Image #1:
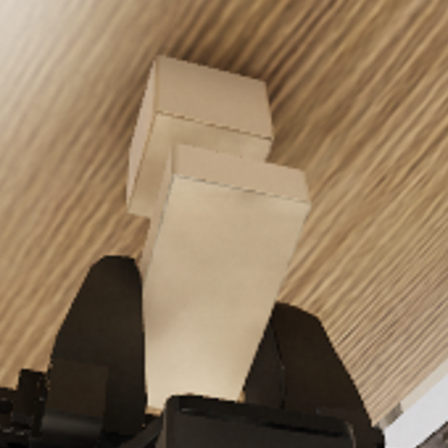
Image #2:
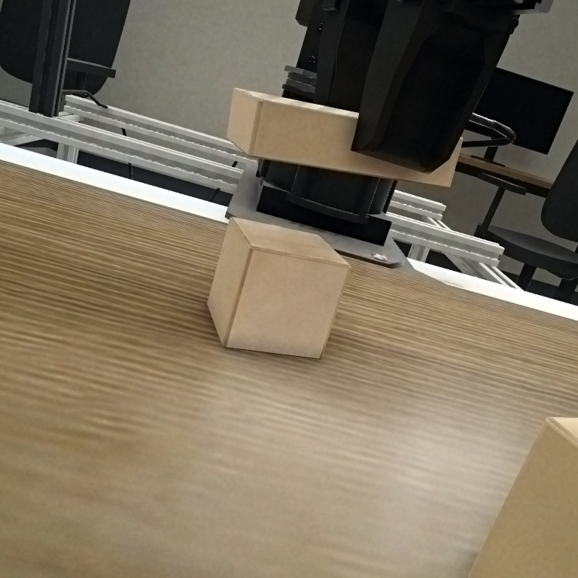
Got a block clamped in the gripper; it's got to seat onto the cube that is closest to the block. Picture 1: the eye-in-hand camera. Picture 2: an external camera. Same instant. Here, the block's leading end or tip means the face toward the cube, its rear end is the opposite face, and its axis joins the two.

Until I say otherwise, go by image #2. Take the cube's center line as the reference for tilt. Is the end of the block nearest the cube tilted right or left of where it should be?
right
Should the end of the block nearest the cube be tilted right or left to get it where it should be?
left
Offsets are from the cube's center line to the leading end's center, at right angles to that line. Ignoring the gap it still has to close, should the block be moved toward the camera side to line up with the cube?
Yes
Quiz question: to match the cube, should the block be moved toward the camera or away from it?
Toward it
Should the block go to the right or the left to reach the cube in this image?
The left
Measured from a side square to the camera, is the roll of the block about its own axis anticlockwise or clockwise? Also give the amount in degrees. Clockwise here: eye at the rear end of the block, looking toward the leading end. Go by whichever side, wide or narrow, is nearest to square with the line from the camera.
24° anticlockwise
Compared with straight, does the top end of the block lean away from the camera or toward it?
toward
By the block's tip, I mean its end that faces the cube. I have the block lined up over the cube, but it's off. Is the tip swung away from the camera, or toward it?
Away from the camera.
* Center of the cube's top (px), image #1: [198, 177]
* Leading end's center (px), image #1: [202, 273]
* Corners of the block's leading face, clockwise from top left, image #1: [172, 140], [305, 170], [226, 382], [112, 362]
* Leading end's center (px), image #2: [337, 163]
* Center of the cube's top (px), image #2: [288, 239]
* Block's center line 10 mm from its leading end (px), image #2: [346, 128]
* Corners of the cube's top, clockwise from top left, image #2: [228, 214], [319, 234], [354, 266], [249, 246]
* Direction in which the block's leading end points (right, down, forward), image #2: [-0.20, 0.92, 0.34]
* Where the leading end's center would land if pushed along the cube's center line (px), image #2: [313, 241]
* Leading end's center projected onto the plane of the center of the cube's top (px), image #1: [201, 210]
